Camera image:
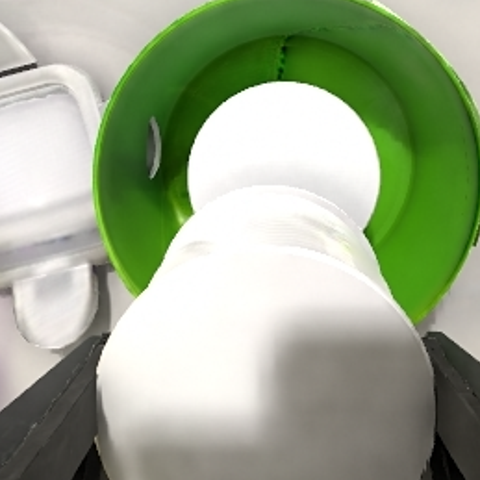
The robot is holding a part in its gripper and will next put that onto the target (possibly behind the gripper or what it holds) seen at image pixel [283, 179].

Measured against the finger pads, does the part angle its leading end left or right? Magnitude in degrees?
right, 1 degree

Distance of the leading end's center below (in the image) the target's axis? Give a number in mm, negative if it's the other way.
+22.1

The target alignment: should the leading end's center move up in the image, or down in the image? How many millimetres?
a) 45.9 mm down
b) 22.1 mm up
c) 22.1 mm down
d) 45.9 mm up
b

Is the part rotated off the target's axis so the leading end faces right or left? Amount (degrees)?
left, 1 degree

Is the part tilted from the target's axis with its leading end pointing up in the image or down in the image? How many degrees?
up, 1 degree

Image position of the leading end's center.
(270, 294)

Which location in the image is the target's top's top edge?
(283, 80)

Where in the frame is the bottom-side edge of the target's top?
(283, 274)

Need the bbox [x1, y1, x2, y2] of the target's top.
[187, 81, 381, 272]

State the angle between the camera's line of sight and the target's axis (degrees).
9 degrees

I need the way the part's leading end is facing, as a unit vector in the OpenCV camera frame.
[0.00, -0.13, 0.99]

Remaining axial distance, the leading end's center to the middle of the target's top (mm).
Can't tell exactly from nearly end-on: roughly 18 to 34 mm. A look from the side would help.

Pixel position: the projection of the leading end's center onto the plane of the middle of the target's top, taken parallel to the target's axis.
(273, 264)

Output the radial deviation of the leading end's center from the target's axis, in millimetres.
22.2 mm
